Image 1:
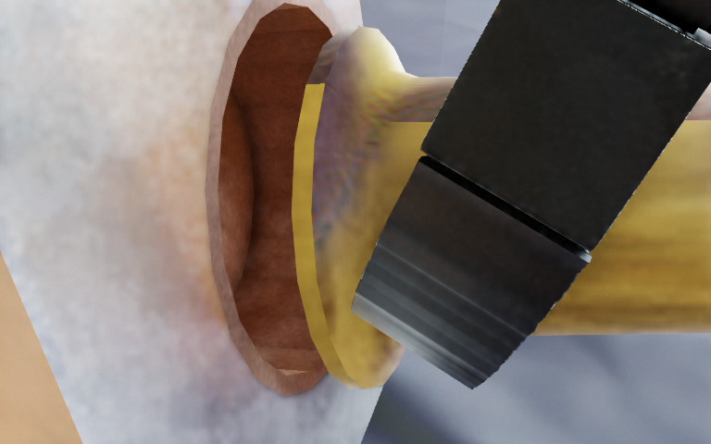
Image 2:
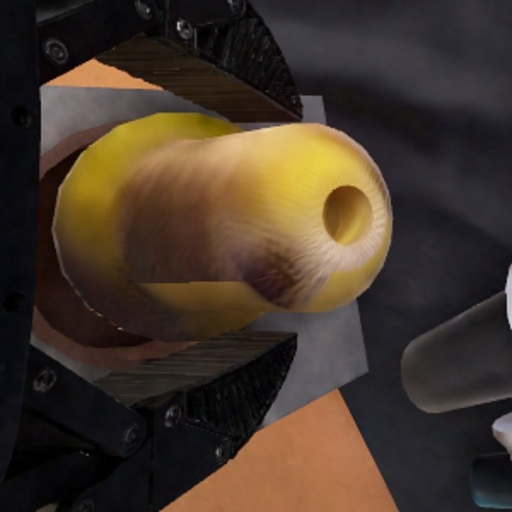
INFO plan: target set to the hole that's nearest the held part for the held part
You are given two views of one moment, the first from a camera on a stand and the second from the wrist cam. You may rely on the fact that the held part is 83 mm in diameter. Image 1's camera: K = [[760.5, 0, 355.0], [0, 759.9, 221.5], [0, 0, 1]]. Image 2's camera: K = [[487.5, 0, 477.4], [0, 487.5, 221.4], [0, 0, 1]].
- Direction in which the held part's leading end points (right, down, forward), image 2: [-0.79, 0.04, 0.61]
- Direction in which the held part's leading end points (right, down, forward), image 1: [-0.94, 0.01, 0.34]
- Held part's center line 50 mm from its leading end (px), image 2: (268, 220)
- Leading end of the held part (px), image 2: (198, 226)
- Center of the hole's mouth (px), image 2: (167, 243)
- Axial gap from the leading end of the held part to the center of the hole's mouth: 11.3 mm
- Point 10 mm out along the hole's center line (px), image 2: (178, 243)
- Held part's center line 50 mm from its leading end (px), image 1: (584, 205)
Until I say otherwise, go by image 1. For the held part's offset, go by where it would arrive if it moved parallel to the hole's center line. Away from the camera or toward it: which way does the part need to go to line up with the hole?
toward
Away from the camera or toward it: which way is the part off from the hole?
away
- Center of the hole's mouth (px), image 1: (308, 190)
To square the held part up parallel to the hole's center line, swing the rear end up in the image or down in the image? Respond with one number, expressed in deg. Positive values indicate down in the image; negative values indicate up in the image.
0.9
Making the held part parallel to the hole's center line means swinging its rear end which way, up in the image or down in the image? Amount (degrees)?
Down, 0.9 degrees
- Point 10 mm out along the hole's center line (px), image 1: (349, 190)
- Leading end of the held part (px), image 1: (364, 208)
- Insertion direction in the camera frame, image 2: [-0.80, 0.04, 0.60]
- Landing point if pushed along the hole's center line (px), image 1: (320, 208)
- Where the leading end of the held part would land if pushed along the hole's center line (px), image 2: (184, 228)
